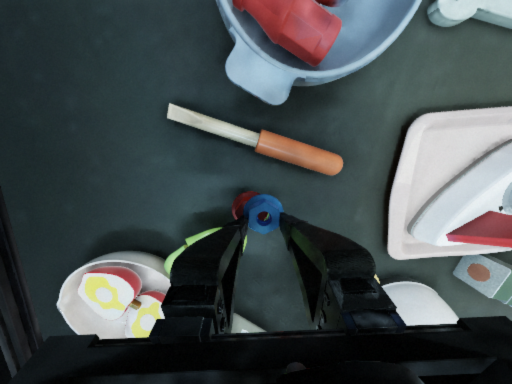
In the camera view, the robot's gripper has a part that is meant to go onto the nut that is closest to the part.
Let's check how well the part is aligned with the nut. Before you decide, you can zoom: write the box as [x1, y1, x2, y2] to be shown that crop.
[200, 160, 300, 260]
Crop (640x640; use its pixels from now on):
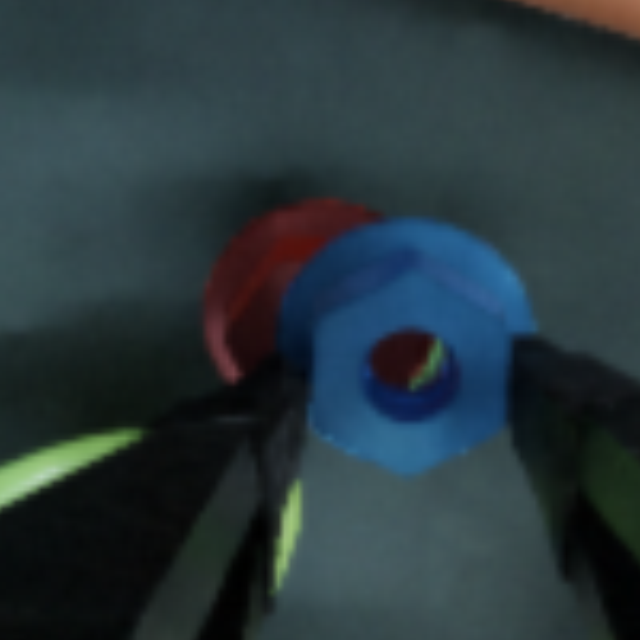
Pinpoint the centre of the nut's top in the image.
(323, 347)
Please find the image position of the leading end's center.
(404, 340)
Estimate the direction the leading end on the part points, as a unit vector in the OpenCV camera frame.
[-0.01, -0.22, 0.98]
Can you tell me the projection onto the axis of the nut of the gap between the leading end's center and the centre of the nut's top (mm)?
1 mm
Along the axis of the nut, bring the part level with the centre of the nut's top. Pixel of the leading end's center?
(403, 336)
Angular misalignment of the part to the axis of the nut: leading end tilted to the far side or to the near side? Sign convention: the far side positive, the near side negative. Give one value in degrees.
4
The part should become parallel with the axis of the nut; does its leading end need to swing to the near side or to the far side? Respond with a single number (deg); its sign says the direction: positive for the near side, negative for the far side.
4
